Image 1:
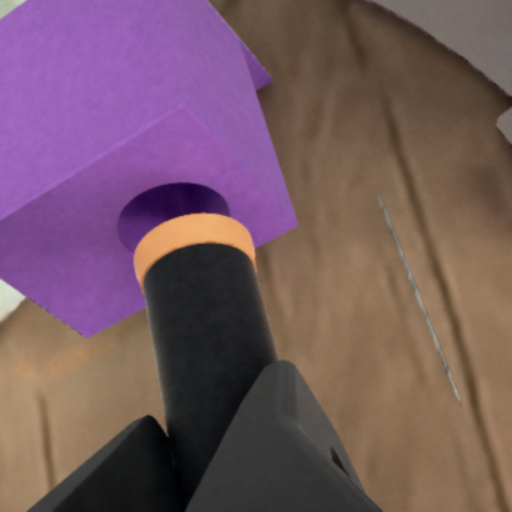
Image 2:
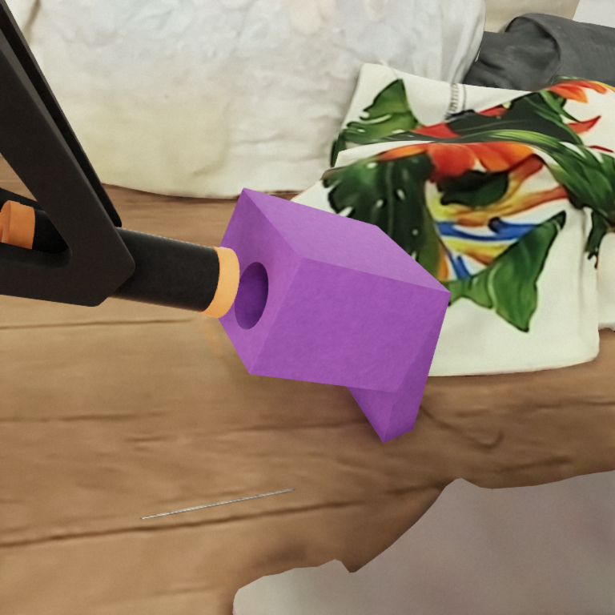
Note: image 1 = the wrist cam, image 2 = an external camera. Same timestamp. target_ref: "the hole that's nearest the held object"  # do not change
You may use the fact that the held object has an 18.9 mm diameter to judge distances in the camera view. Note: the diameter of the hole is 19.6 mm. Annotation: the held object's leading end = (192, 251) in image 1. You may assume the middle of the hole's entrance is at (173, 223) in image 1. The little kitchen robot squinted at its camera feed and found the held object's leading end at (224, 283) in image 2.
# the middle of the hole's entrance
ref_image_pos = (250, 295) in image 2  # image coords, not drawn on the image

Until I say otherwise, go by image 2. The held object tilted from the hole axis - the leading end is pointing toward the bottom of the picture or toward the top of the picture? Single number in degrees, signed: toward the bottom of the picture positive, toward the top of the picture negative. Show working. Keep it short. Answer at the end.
Leading end at (224, 283)
50 mm back along its center line: (30, 246)
If it were straight, that would be at (31, 244)
The difference has a component of 2.5 px toward the bottom of the picture
At about 4.3 px/mm, that's 2.5 / 4.3 = 0.6 mm
Its tail end leans asin(0.6 / 50) = 1° that way, so its leading end points toward the top of the picture
So: -1
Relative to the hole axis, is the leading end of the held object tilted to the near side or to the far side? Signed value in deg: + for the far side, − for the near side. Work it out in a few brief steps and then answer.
If it were straight, the held object would be seen about 65° from end-on
It's seen about 65° from end-on
Its tail end leans 65 - 65 = 0°
So: 0
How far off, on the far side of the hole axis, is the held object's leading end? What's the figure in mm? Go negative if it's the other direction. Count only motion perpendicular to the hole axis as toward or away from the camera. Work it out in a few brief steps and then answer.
Image 2: leading end at (224, 283), hole at (250, 295)
Image 1: leading end at (192, 251), hole at (173, 223)
Let g be the gap along the axis, d the offset away from image 2's camera, and s the offset downward in image 2
s ≈ -1.9 mm
In image 2 it looks 7.7 mm out along the axis: 0.89 g + 0.46 d = 7.7
In image 1 it looks 2.1 mm across the axis (right is positive): -0.63 d + 0.78 s = 2.1
Solving: g = 11.6 mm, d = -5.7 mm
So: -5.7
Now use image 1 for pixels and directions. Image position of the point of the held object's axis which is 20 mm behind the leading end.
(215, 356)
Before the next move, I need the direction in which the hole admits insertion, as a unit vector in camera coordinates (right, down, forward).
[-0.11, -0.73, 0.68]
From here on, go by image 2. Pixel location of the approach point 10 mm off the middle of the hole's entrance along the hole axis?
(219, 289)
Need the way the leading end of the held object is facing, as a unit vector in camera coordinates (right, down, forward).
[0.84, 0.15, 0.53]
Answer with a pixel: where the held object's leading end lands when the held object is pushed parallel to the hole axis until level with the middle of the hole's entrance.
(261, 290)
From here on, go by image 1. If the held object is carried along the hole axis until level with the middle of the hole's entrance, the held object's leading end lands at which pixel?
(181, 198)
